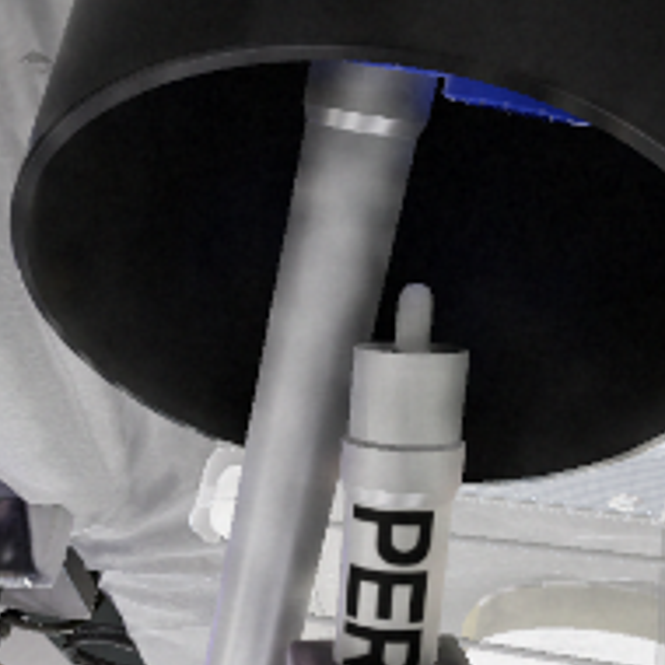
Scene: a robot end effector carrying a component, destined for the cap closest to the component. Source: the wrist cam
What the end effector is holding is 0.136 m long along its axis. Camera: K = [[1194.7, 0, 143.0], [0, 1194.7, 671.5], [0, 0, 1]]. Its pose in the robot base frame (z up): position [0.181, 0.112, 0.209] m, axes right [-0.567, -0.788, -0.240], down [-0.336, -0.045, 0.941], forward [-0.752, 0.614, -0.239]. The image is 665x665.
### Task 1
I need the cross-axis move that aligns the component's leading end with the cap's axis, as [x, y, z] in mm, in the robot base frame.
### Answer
[-9.6, -1.1, -6.0]
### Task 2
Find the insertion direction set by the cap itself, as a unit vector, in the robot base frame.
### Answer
[0.52, -0.38, -0.77]
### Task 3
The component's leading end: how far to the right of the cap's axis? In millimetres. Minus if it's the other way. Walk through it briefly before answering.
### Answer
Leading end at [417, 283], cap at [515, 111]
Gap along the axis ≈ 20.3 mm
Pushed straight in, it lands at [468, 99]
Its miss has a component of 48.4 px left
Scale that way ≈ 8.73 px/mm
Offset = 48.4 / 8.73 = 5.5 mm
Final answer: -5.5
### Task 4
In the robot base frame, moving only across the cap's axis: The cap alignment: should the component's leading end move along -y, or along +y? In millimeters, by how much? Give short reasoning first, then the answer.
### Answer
Move right ≈ 5.5 mm, along [-0.52, -0.85, 0.06]
Move to the far side ≈ 10.0 mm, along [-0.68, 0.36, -0.64]
y: 5.5 × -0.85 + 10.0 × 0.36 = -1.1 mm
Final answer: -y, 1.1 mm
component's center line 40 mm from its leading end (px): [389, 600]
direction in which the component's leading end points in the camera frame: [0.01, -0.93, -0.37]
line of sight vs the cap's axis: 88 degrees
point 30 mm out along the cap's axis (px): [441, 360]
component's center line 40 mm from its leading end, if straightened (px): [332, 586]
